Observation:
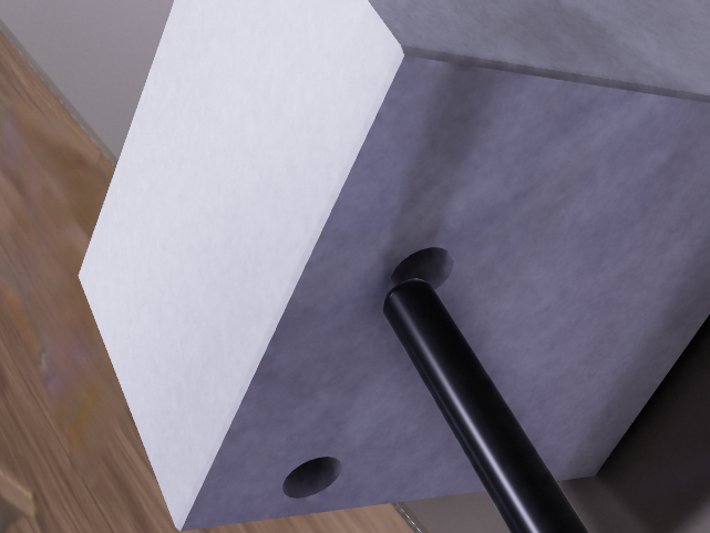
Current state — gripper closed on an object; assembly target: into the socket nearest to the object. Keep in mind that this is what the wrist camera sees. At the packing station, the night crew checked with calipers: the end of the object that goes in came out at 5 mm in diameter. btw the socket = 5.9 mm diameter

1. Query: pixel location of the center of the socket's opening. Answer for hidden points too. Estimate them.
[421, 273]

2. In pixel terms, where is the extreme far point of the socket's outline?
[432, 291]

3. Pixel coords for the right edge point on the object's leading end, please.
[426, 277]

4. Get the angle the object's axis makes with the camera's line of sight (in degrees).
59.5

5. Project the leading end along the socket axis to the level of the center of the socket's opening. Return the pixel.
[397, 282]

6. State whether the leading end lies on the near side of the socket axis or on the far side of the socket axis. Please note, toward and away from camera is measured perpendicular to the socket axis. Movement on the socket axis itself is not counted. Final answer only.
Near side

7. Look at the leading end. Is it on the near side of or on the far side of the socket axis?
Near side

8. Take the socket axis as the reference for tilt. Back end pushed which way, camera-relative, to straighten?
Toward the camera.

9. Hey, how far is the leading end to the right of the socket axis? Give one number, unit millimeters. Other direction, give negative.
-2.1

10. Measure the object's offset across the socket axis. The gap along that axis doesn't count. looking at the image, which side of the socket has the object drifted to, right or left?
left
